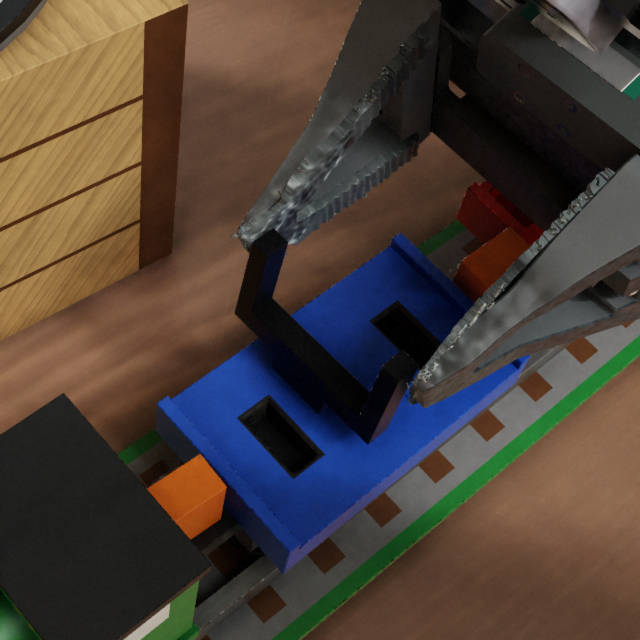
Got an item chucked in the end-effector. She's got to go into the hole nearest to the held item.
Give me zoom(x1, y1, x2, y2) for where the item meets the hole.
zoom(140, 240, 380, 480)
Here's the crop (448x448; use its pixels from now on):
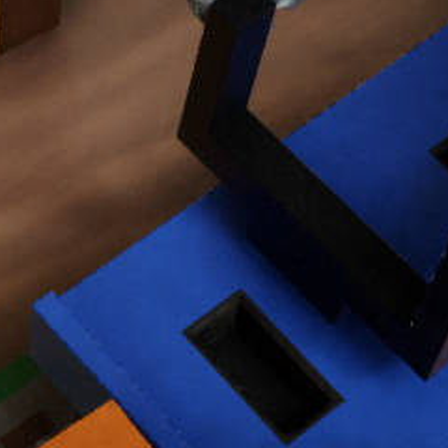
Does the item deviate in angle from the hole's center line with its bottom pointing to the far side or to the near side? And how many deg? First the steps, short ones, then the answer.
If it were straight, the item would be seen about 29° from end-on
It's seen about 32° from end-on
Its upper end leans 32 - 29 = 3° to the far side, so its bottom points to the near side
Answer: Near side, 3°
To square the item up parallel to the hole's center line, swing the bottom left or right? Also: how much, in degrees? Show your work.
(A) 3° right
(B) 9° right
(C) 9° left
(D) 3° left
Bottom at (304, 273)
30 mm back along its center line: (343, 167)
If it were straight, that would be at (331, 174)
The difference has a component of 10.5 px right
At about 7.05 px/mm, that's 10.5 / 7.05 = 1.5 mm
Its upper end leans asin(1.5 / 30) = 3° that way, so its bottom points left
Answer: A
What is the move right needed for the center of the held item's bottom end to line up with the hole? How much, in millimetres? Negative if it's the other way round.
-2.6
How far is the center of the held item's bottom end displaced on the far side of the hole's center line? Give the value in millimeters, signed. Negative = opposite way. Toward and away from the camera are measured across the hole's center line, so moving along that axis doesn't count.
16.1
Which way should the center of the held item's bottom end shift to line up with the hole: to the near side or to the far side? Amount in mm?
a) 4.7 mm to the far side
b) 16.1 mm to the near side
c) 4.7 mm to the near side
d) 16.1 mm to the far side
b
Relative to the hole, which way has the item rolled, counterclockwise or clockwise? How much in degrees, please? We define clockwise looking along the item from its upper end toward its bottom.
Counterclockwise, 2°
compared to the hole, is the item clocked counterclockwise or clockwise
counterclockwise
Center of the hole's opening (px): (262, 366)
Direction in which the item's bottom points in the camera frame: [-0.20, 0.55, 0.81]
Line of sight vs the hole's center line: 27°
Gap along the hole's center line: 1.7 mm
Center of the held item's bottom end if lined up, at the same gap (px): (264, 361)
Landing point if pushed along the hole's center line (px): (303, 279)
